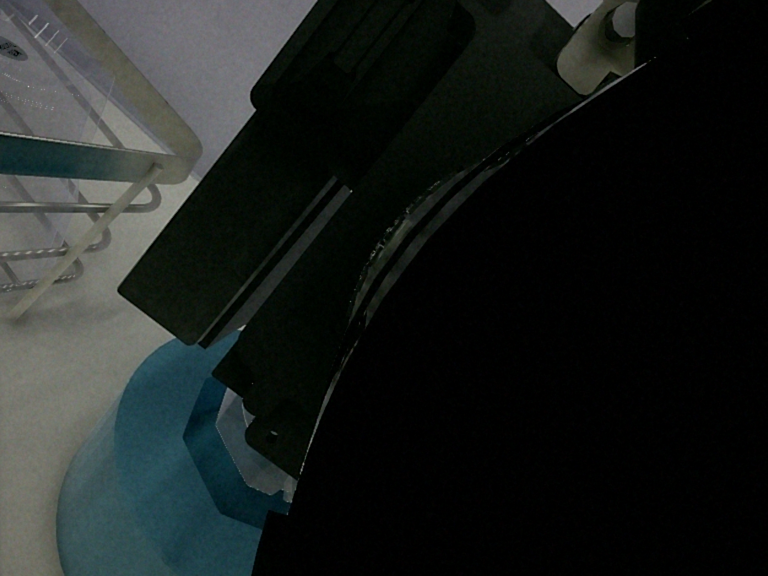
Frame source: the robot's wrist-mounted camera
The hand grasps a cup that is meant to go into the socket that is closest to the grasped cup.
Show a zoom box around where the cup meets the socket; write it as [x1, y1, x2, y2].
[20, 216, 380, 576]
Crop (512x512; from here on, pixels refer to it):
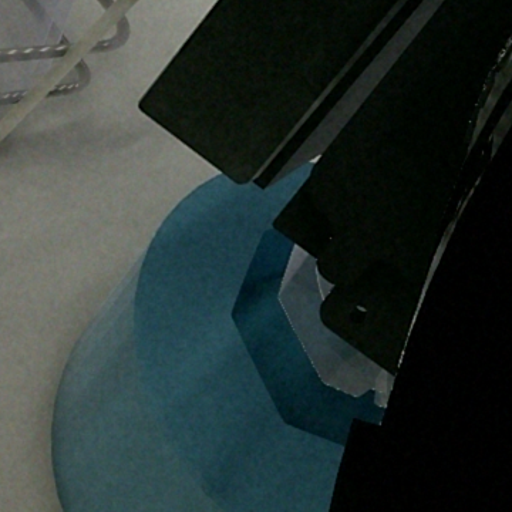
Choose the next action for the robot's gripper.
Move the cup 4.1 mm towards the camera. Then guide it straight in.
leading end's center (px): (381, 304)
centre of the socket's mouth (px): (361, 321)
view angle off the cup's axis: 46°
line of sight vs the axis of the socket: 45°
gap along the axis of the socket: 6.1 mm
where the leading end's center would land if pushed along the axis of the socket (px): (370, 315)
